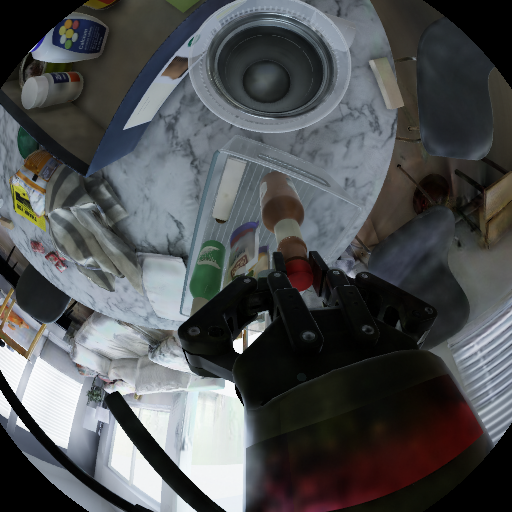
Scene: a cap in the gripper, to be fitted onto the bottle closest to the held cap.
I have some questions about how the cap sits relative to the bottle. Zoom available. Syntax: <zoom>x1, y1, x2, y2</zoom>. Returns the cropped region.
<zoom>240, 230, 340, 330</zoom>
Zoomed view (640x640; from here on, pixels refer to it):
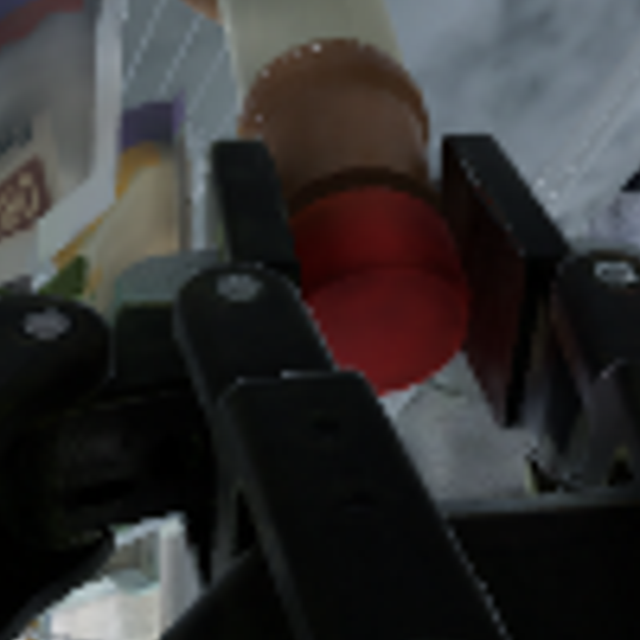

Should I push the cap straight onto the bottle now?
No. Move the cap 2 mm toward the viewer. Then slide it straight on.
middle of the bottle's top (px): x=355, y=235
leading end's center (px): x=357, y=262
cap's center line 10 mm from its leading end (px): x=369, y=321
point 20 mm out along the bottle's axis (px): x=377, y=354
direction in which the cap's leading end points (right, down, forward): [0.00, -0.65, 0.76]
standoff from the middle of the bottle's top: 3 mm
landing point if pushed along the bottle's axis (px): x=354, y=246
